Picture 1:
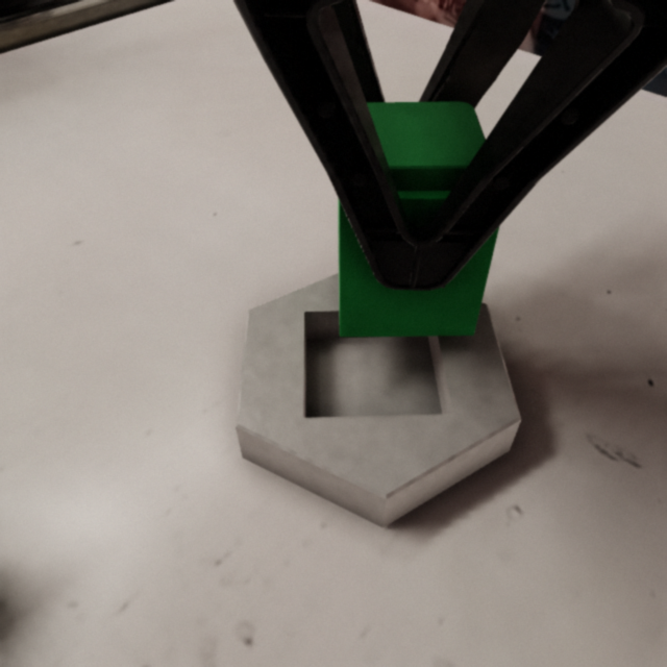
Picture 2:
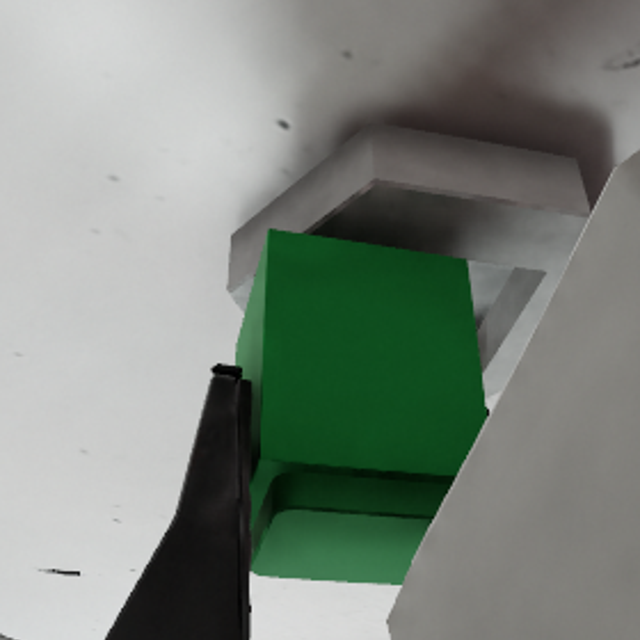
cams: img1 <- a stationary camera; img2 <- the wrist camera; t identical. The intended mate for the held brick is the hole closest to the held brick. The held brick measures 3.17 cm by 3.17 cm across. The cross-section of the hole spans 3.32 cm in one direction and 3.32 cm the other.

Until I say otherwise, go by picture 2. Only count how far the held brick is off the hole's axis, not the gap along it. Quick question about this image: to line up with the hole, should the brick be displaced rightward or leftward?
It should be displaced rightward.

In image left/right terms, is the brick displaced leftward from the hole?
Yes

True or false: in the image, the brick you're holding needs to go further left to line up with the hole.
False

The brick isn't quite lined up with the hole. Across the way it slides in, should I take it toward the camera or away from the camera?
away

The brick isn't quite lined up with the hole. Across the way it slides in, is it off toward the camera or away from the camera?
toward
